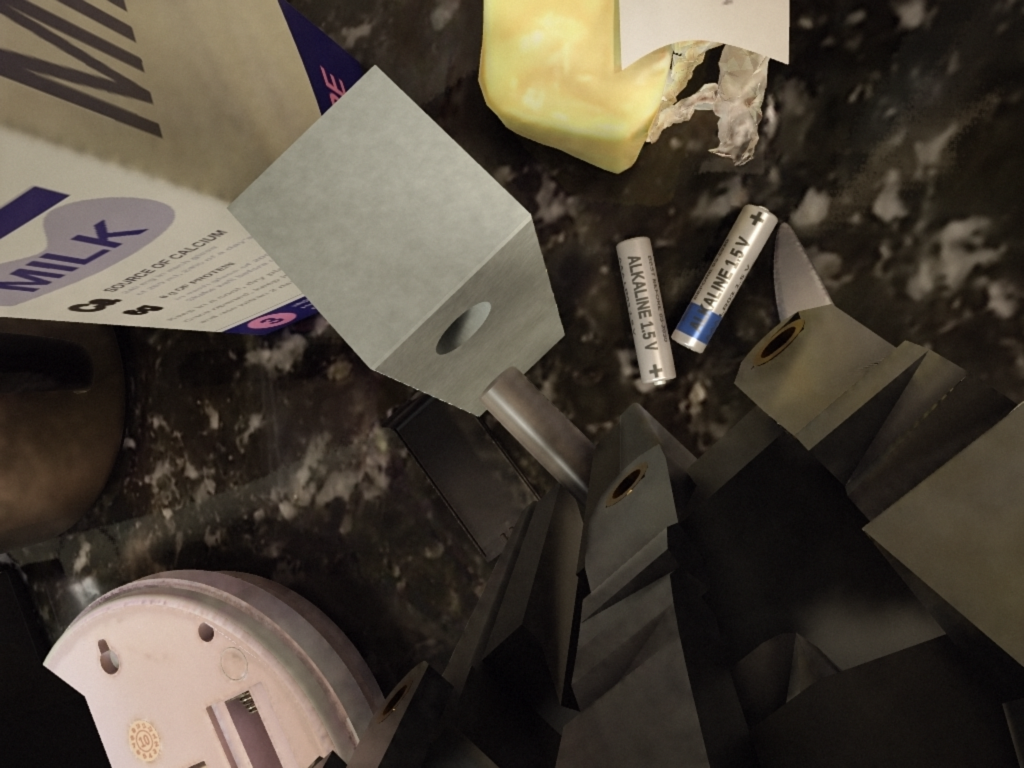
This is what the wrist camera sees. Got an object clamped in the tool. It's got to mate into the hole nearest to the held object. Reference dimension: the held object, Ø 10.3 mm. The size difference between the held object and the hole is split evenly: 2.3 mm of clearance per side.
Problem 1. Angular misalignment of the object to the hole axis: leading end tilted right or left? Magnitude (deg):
Left, 1.4°

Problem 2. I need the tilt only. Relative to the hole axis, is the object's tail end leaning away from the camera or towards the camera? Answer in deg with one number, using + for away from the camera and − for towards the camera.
+5.1

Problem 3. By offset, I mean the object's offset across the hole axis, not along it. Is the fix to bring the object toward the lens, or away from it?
Toward the lens, 2.8 mm.

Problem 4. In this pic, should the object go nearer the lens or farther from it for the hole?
Nearer
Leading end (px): (495, 381)
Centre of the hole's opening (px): (463, 328)
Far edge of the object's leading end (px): (497, 383)
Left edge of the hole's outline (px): (437, 353)
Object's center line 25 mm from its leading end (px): (582, 469)
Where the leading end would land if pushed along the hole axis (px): (456, 341)
